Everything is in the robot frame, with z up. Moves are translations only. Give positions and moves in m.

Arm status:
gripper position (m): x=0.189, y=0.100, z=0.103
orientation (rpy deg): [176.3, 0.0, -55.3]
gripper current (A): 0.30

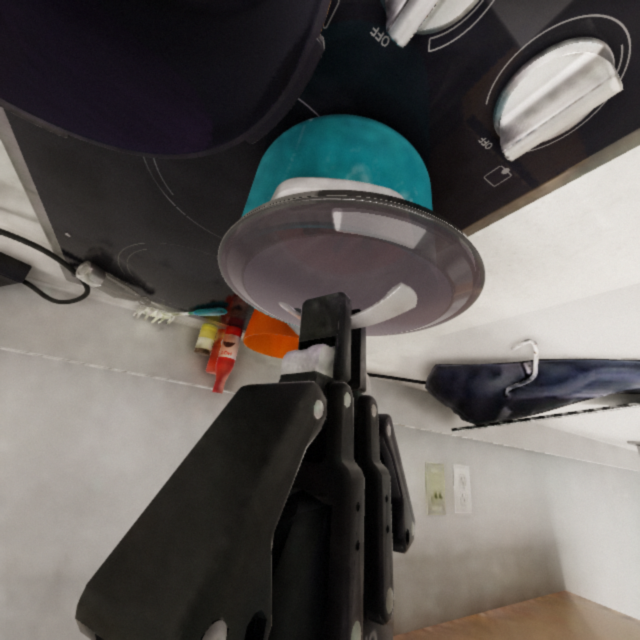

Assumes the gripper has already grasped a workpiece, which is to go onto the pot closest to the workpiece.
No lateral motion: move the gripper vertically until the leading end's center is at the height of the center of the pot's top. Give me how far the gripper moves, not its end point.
x=0.000, y=0.000, z=-0.006

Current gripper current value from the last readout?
0.30 A
